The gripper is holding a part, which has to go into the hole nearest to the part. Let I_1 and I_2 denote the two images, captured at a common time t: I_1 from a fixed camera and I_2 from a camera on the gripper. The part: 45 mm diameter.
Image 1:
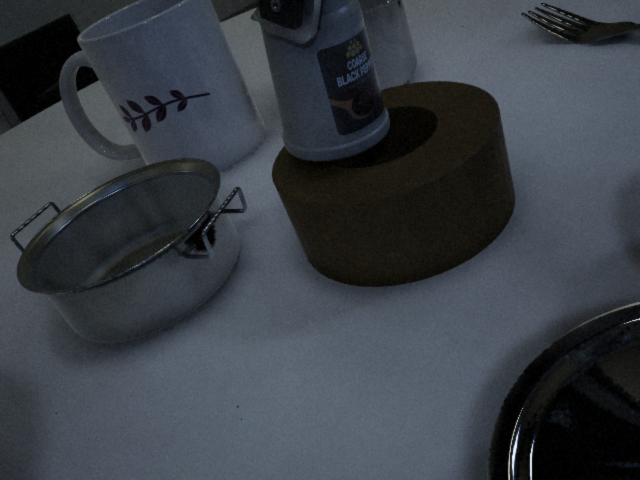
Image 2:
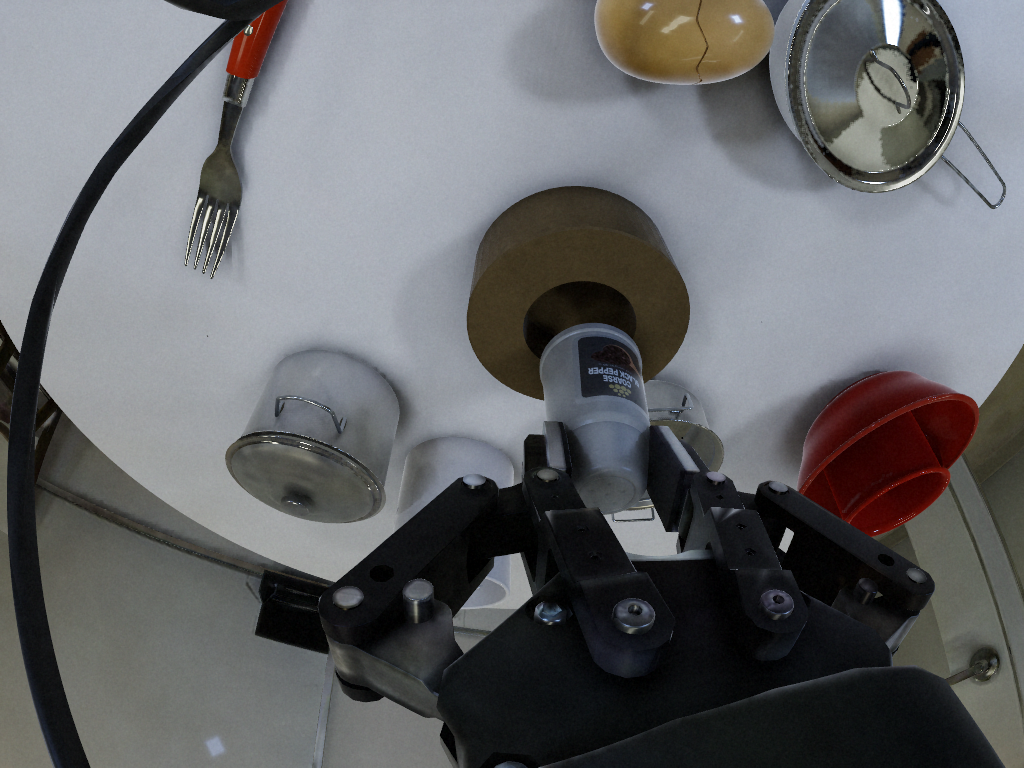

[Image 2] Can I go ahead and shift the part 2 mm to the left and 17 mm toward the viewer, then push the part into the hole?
Not yet. Tilt the part's tail end 7 degrees away from the viewer, pivoting on its leading end. Then make that move, and push it straight in.
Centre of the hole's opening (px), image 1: [379, 135]
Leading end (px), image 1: [337, 134]
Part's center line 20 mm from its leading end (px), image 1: [327, 90]
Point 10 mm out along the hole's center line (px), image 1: [373, 114]
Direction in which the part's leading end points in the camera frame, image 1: [0.21, 0.78, 0.59]
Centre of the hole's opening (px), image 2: [580, 328]
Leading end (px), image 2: [590, 364]
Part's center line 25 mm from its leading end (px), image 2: [595, 401]
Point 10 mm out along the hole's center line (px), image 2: [582, 344]
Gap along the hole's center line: 5 mm
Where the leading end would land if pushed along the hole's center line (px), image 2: [589, 356]
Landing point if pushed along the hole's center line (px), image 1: [340, 145]
